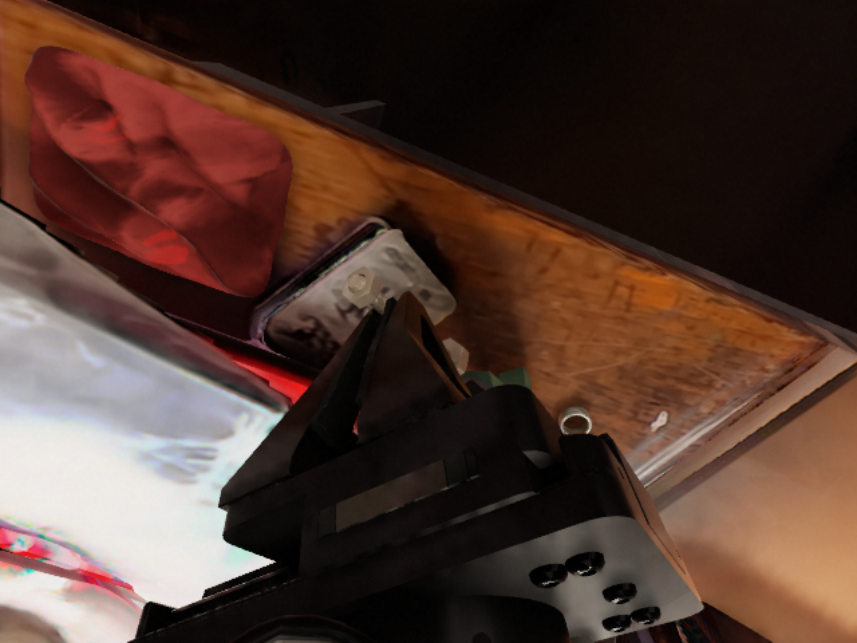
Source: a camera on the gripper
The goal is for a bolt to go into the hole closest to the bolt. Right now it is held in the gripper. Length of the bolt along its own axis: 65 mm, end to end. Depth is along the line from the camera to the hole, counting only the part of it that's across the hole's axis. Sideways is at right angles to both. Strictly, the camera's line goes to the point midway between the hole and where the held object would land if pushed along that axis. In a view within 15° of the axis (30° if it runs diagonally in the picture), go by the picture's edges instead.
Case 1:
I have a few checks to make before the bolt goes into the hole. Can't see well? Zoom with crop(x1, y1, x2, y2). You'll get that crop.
crop(350, 260, 550, 460)
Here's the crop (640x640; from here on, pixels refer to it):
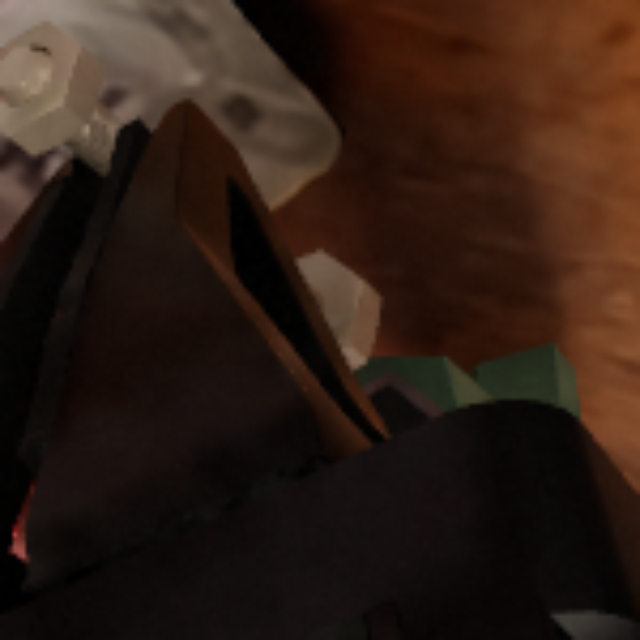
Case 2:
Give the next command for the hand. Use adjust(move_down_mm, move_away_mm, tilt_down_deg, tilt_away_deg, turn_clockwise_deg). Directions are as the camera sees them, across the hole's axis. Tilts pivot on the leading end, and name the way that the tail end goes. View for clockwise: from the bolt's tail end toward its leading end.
adjust(8.1, 0.6, 0, 8, 0)
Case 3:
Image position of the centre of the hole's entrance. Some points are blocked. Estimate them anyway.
[373, 445]
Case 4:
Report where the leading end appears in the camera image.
[326, 329]
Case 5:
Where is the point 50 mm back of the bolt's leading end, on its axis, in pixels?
[106, 143]
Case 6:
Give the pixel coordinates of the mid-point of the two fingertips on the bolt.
[149, 166]
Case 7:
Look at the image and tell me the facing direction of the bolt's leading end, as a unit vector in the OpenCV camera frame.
[0.49, 0.44, 0.75]
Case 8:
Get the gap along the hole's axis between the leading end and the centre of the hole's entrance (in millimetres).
21.9 mm
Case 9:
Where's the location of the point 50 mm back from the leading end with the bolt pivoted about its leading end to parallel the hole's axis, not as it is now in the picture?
[73, 120]
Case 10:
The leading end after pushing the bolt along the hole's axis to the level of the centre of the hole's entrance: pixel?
[413, 400]
